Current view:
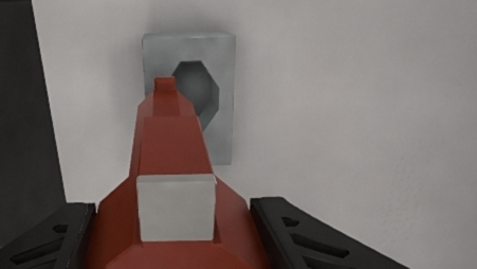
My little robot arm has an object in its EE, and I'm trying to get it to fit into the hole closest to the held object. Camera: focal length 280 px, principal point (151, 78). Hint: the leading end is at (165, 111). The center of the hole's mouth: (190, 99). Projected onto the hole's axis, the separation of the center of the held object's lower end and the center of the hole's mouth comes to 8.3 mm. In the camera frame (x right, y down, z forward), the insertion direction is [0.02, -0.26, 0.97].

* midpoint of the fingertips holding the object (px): (173, 255)
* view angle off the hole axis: 20.4°
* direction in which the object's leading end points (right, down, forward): [0.02, -0.37, 0.93]
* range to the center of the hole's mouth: 11.5 cm
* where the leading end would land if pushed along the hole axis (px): (164, 103)

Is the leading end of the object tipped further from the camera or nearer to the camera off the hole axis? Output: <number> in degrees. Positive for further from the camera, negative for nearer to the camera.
-6.6

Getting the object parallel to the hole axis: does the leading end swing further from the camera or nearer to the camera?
further
